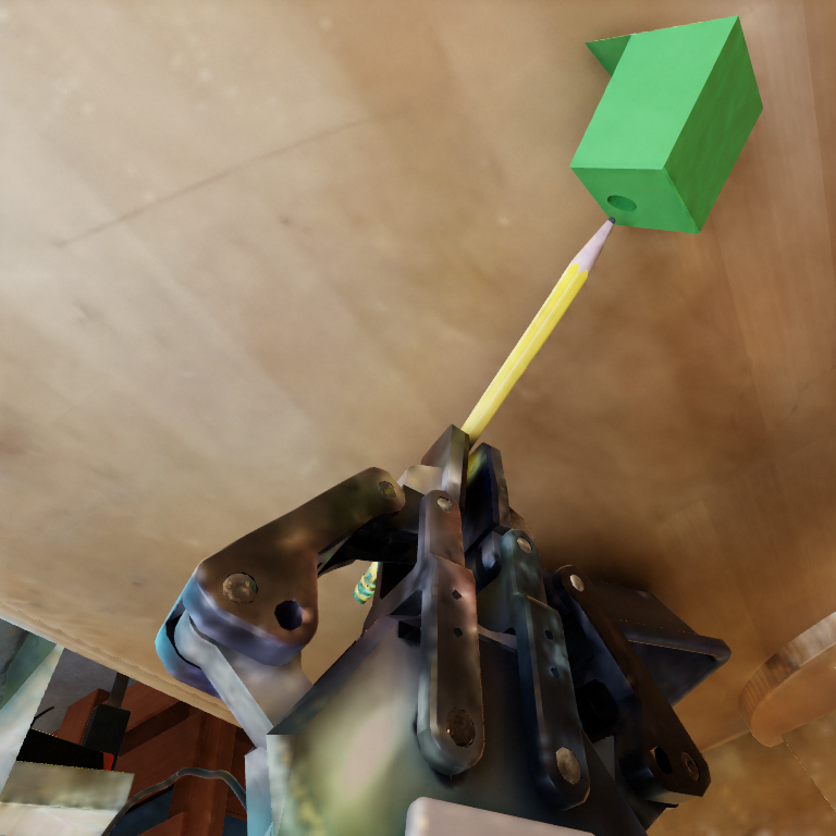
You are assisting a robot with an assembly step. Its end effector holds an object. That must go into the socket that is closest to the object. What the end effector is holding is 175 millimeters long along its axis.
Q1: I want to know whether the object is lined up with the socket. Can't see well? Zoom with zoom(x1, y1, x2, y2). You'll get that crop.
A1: zoom(530, 170, 670, 310)
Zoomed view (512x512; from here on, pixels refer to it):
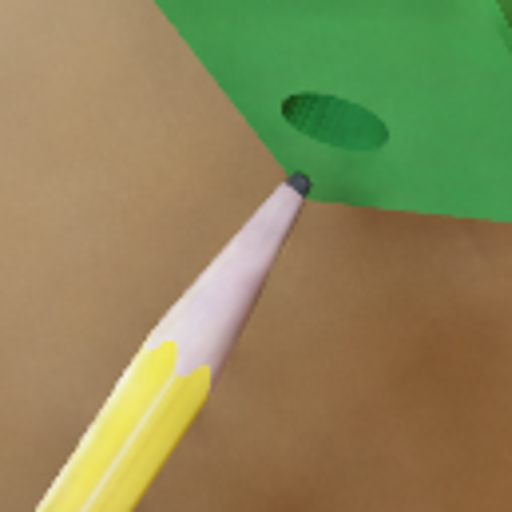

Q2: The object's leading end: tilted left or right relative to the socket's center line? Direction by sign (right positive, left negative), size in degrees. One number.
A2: 9.1

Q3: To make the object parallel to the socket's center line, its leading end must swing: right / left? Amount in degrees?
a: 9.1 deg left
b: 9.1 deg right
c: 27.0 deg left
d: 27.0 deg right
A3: a

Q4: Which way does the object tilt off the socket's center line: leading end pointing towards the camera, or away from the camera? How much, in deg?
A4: towards, 17.5 deg

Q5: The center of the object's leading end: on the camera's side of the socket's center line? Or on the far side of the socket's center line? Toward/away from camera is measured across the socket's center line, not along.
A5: far side

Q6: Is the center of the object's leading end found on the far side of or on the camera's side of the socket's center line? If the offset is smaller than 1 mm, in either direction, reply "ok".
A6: far side
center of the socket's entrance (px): [334, 122]
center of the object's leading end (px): [306, 173]
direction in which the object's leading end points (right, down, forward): [0.48, -0.78, -0.41]
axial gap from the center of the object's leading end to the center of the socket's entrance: 2.2 mm
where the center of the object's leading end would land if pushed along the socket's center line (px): [319, 147]
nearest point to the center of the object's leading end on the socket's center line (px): [321, 149]
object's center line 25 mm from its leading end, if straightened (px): [164, 462]
